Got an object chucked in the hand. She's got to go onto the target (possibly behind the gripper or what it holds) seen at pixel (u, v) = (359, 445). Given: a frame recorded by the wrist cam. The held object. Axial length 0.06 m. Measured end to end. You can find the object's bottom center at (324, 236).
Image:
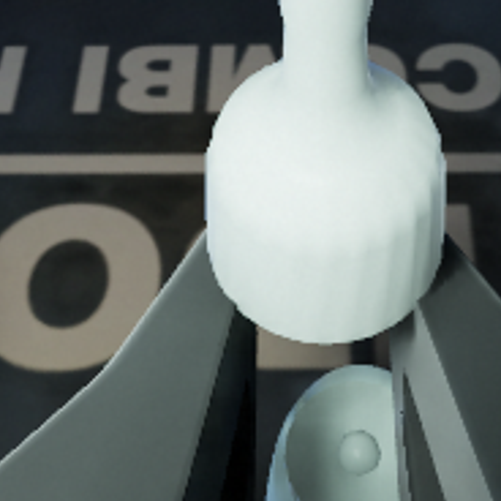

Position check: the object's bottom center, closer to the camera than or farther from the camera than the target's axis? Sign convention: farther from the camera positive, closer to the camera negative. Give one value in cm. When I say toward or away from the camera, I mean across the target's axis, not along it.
0.4
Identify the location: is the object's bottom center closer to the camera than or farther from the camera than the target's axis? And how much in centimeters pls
farther, 0.4 cm
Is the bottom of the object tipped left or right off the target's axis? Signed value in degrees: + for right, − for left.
0
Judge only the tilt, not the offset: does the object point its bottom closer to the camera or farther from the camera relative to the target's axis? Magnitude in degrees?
closer, 2°
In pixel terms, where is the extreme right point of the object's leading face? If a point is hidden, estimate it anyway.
(443, 242)
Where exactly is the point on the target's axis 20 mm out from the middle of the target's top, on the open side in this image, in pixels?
(365, 336)
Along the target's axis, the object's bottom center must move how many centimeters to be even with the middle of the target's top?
2.7 cm
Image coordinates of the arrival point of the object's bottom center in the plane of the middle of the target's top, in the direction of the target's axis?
(323, 396)
